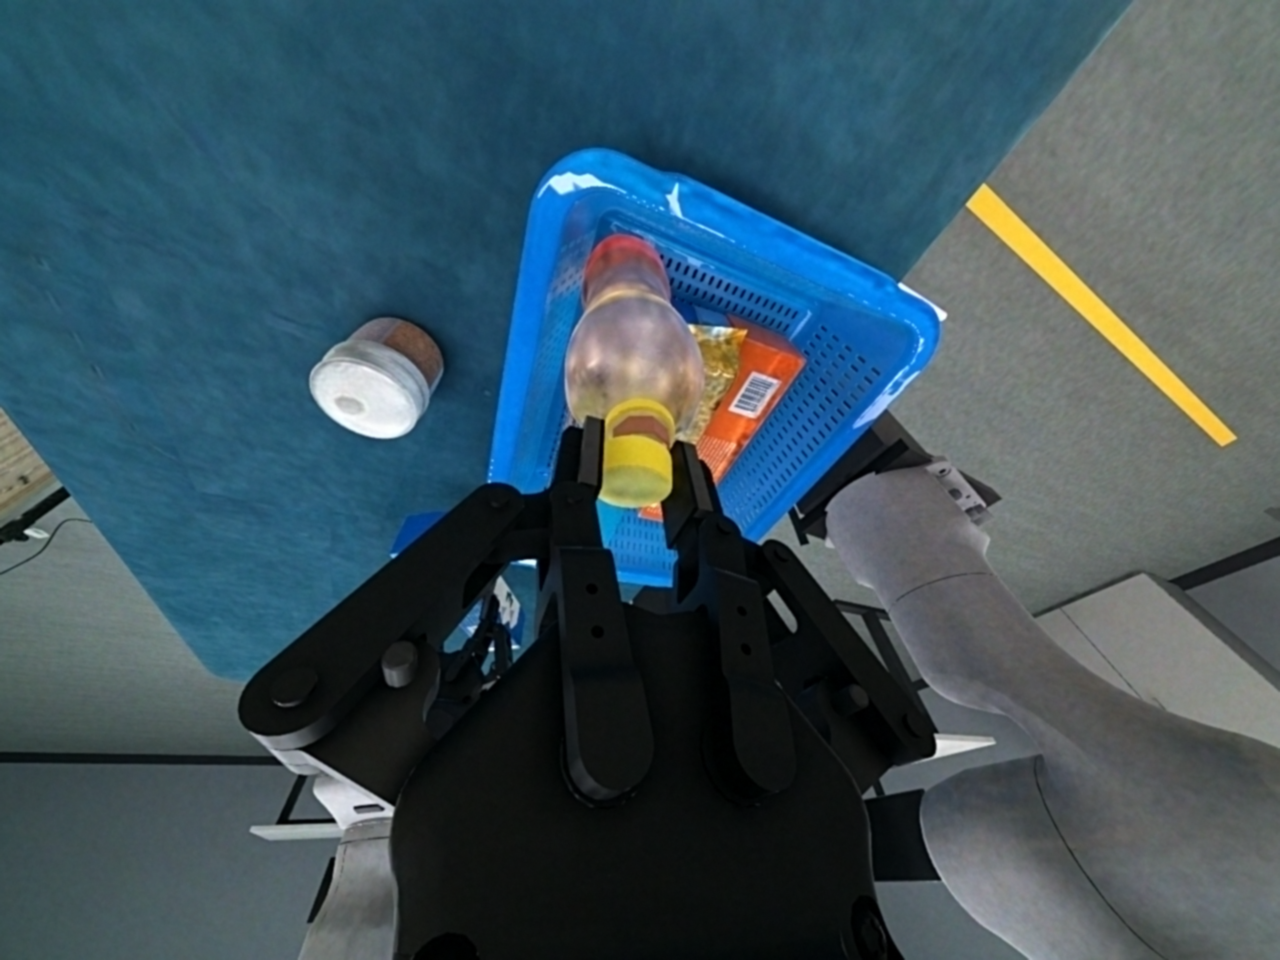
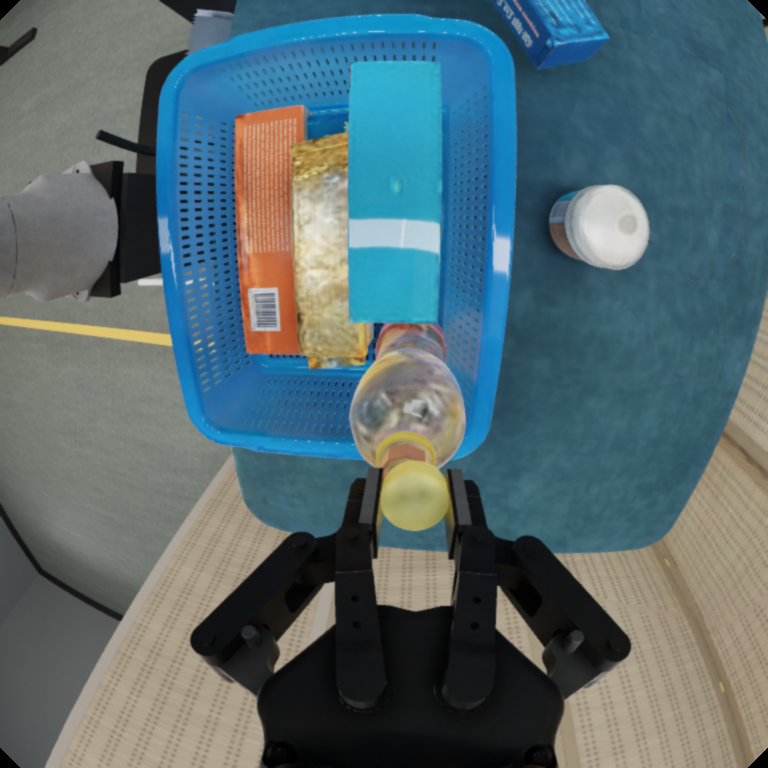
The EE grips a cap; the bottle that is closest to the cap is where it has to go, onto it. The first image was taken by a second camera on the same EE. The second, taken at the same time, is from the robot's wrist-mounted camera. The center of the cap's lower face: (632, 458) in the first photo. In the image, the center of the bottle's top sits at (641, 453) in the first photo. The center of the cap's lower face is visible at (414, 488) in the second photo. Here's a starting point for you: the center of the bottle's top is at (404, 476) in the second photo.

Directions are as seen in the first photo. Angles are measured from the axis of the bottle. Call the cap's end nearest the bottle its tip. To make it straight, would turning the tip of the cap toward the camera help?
No

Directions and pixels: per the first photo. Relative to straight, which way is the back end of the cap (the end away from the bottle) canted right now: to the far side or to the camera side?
Far side

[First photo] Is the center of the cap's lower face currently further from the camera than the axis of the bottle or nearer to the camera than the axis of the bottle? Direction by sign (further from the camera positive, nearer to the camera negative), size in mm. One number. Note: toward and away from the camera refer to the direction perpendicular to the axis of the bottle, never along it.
-3.7

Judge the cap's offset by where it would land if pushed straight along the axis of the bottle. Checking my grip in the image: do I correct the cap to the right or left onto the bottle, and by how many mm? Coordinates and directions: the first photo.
Right, 3.6 mm

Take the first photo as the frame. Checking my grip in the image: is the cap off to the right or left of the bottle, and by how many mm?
Left, 3.6 mm

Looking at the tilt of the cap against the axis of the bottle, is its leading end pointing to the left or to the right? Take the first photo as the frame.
right

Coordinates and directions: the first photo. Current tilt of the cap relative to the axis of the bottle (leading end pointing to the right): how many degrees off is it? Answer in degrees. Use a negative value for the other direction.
+5.4
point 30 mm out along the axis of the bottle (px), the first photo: (646, 510)
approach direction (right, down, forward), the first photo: [-0.06, -0.70, 0.71]
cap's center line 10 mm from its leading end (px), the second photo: (414, 499)
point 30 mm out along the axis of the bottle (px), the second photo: (402, 521)
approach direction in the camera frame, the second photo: [0.08, -0.41, 0.91]
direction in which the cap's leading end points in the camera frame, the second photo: [0.08, -0.18, 0.98]
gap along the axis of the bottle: 6.7 mm
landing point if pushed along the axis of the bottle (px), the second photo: (414, 479)
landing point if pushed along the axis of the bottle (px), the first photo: (631, 447)

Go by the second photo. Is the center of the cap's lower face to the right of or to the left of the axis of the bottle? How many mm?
right, 4.7 mm

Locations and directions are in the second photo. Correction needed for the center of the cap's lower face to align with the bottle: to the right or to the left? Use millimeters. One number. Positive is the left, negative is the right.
+4.7
